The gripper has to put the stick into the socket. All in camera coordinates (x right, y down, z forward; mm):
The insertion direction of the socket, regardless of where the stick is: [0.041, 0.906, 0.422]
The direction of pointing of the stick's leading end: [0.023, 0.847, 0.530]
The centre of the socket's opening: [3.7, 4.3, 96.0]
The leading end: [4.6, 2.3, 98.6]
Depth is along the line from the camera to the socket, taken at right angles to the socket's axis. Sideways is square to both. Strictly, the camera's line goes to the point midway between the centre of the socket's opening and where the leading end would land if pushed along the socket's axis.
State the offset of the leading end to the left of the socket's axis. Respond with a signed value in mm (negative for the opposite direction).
-0.9
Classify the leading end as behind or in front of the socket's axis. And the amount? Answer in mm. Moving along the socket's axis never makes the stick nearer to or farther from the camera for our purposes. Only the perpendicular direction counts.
3.2 mm behind
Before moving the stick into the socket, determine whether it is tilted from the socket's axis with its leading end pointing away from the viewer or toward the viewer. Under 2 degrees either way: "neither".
Away
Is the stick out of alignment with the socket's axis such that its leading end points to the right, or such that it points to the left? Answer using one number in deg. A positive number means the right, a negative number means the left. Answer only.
-1
